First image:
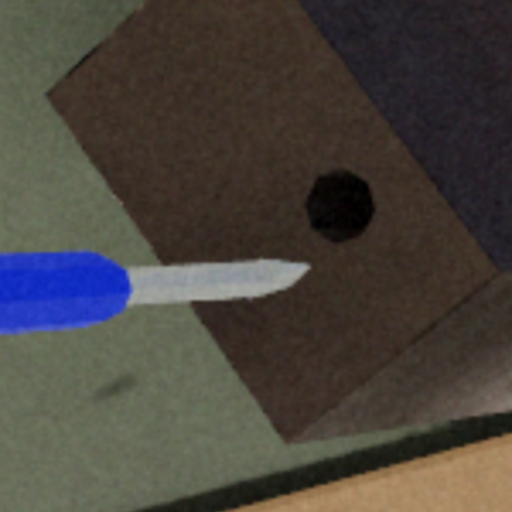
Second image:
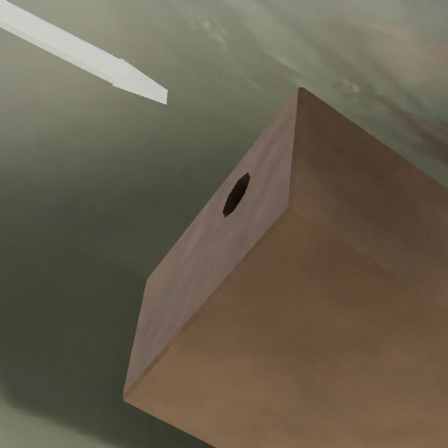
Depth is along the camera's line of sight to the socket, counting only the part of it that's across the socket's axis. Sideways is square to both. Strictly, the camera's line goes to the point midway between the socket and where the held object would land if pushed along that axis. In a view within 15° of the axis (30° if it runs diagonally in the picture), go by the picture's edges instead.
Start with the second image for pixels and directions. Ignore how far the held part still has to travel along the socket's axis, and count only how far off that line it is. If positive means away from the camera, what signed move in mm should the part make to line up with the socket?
+4.1 mm
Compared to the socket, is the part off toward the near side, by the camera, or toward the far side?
Toward the near side, 4.1 mm.
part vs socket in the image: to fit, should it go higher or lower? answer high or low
low
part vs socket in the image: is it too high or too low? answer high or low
high
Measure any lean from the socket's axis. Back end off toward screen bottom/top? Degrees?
Toward screen bottom, 5.9°
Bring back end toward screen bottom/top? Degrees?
Toward screen top, 5.9°
